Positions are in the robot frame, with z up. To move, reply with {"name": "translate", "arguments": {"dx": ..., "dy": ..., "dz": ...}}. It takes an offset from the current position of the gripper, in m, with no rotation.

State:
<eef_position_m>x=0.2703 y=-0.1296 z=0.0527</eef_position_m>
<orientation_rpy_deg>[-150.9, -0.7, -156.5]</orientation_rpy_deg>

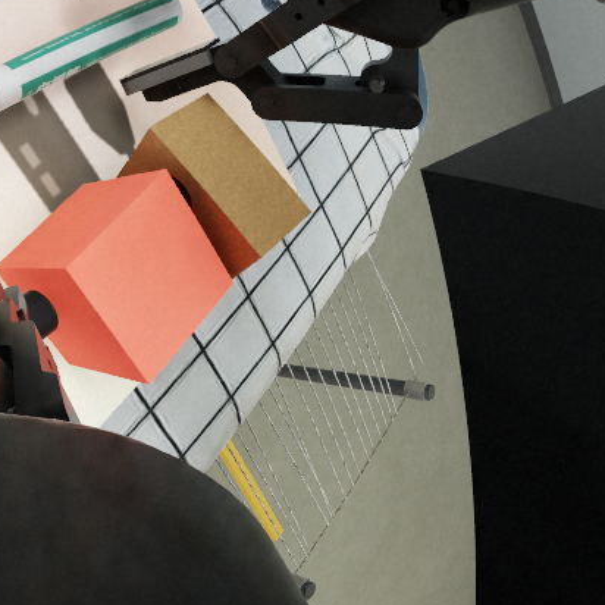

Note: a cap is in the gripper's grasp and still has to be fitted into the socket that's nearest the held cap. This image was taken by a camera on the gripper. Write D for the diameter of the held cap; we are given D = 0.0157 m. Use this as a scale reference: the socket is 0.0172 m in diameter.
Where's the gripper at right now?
x=0.2703 y=-0.1296 z=0.0527
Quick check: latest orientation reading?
[-150.9, -0.7, -156.5]
